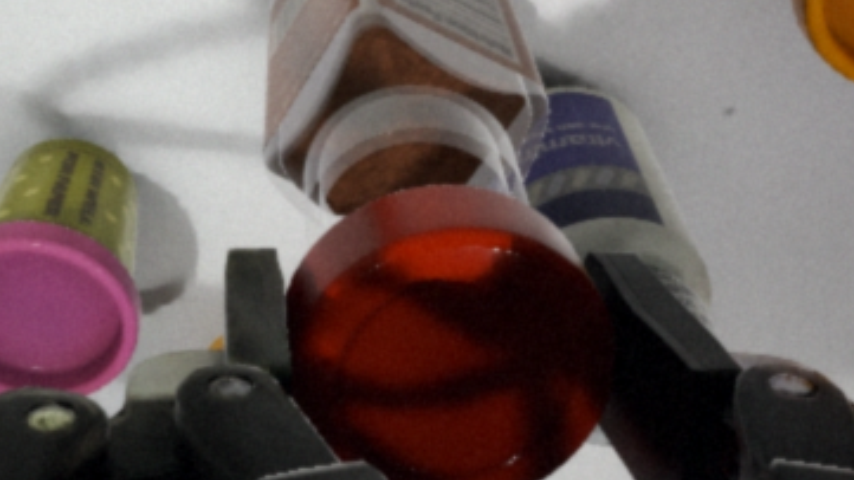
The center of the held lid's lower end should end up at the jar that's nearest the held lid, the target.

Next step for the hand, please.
Swing the held lid's rear end 6 deg left and 8 deg to the far side, pivoting on its leading end. Shift the held lid 0.71 cm to the far side. Then guide it straight on.
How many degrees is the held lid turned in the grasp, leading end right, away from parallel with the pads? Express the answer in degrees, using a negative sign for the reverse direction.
0
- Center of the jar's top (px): (416, 225)
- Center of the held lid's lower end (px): (434, 324)
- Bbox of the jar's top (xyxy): [305, 129, 529, 312]
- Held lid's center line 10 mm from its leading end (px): (448, 364)
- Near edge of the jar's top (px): (402, 130)
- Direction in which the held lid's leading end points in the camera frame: [-0.04, -0.36, 0.93]
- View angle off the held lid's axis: 34 deg
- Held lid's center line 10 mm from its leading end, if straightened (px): (441, 373)
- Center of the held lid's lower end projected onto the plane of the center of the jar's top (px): (414, 190)
